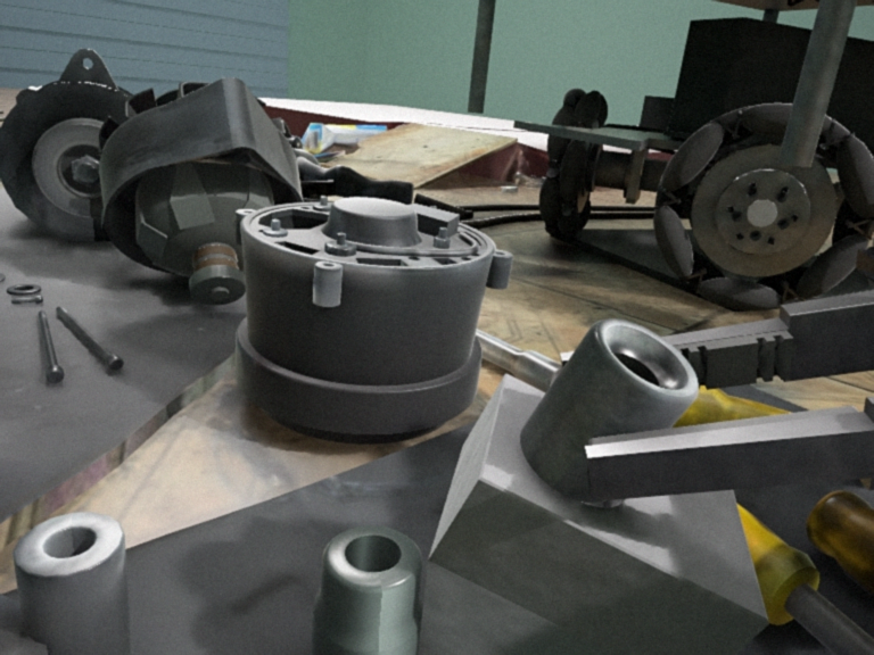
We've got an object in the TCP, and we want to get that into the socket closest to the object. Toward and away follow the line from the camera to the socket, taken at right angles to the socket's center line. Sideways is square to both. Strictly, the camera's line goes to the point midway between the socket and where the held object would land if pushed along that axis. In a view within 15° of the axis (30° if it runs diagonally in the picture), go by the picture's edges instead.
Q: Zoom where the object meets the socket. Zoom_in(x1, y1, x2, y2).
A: zoom_in(450, 260, 700, 510)
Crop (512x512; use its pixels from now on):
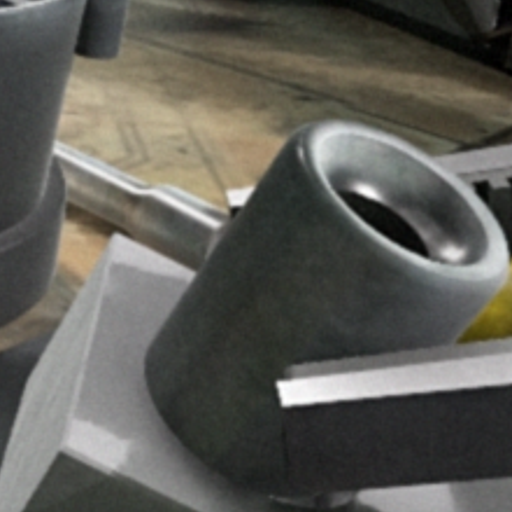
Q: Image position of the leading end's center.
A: [244, 405]
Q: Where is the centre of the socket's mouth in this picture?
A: [260, 412]
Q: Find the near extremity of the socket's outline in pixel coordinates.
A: [221, 469]
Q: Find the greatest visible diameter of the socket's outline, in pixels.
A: 246
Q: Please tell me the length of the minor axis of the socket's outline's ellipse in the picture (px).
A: 127
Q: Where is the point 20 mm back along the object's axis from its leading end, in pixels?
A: [331, 291]
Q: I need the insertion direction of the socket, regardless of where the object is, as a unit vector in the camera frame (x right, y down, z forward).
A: [-0.39, 0.78, 0.48]
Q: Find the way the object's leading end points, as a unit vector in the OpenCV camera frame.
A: [-0.38, 0.75, 0.54]
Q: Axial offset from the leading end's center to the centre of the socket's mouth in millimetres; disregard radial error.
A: 1.4 mm
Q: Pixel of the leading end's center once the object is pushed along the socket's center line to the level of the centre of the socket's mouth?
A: [238, 413]
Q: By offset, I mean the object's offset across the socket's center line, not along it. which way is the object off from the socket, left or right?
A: left
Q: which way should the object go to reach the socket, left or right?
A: right
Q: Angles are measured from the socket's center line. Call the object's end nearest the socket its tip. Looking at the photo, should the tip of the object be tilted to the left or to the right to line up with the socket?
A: To the right.
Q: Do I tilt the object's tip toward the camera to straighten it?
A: Yes.
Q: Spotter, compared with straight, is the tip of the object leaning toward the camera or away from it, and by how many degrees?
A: Away from the camera, 3°
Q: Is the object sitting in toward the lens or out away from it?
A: in
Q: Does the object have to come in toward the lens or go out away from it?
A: out
